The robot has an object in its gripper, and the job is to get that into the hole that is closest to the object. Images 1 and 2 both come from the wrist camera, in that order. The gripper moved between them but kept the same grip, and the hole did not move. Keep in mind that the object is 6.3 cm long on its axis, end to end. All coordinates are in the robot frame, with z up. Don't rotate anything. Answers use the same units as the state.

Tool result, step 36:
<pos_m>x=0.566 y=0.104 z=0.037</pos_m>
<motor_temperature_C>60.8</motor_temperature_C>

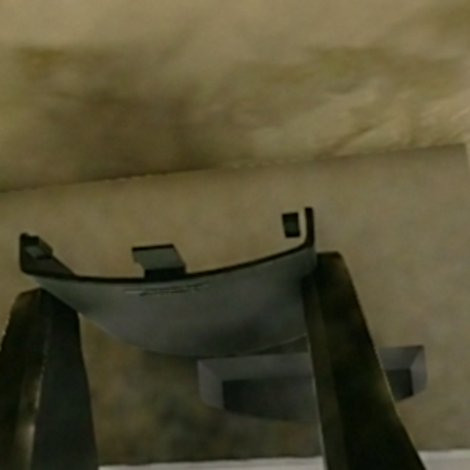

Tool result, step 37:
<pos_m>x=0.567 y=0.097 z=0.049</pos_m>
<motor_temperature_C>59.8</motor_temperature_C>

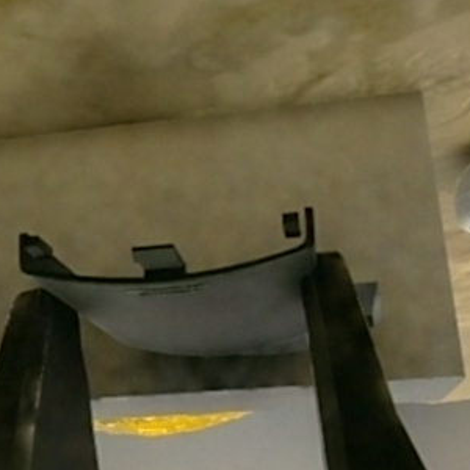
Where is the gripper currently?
x=0.567 y=0.097 z=0.049
